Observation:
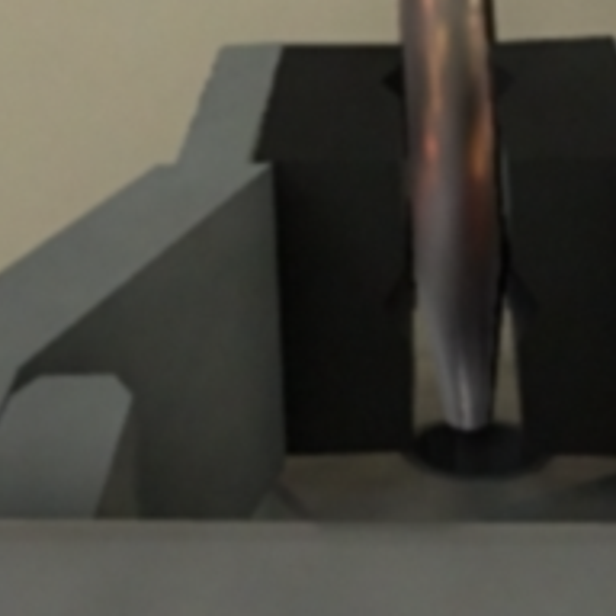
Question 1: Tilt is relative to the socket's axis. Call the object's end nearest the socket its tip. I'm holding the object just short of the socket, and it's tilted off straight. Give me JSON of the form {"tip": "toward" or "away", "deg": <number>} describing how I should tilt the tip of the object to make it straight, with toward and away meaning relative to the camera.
{"tip": "toward", "deg": 7.7}
